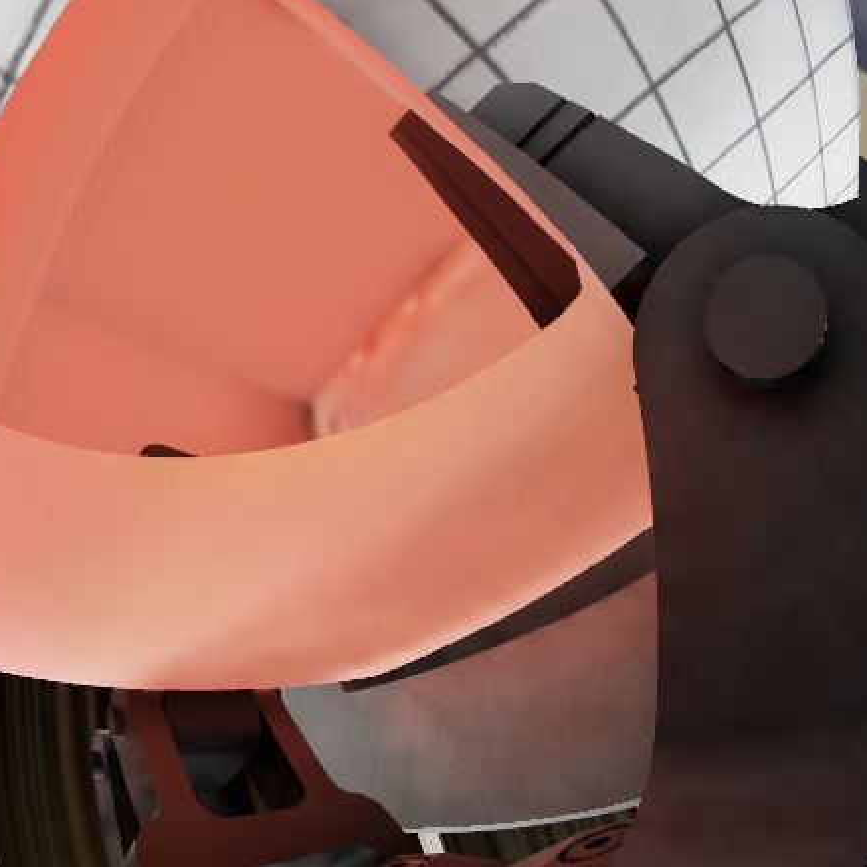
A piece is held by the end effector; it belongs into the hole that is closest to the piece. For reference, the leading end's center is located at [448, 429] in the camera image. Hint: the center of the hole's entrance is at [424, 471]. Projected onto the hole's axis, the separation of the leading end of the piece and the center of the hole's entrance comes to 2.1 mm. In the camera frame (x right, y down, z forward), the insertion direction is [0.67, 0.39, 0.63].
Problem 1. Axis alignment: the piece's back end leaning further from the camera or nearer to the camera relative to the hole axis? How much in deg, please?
2° nearer
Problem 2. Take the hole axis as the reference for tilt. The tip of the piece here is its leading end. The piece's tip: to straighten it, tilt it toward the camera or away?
Toward, by 2°.
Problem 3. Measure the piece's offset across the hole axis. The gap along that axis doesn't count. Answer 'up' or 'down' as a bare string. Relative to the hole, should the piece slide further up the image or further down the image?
down
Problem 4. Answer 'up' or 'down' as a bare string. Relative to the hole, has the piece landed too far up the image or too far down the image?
up
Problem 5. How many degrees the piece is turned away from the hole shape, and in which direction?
4° counterclockwise
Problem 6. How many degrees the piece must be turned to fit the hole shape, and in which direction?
4° clockwise
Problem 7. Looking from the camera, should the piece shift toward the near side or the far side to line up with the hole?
Far side
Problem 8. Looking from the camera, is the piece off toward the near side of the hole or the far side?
Near side
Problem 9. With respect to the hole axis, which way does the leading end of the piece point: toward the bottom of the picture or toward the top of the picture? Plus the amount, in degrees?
1° up
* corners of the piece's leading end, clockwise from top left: [503, 198], [733, 465], [379, 675], [304, 402]
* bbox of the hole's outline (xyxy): [297, 237, 688, 693]
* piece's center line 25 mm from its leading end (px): [341, 389]
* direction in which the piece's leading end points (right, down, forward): [0.66, 0.37, 0.65]
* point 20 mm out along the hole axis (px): [341, 447]
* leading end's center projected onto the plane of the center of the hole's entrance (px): [456, 432]
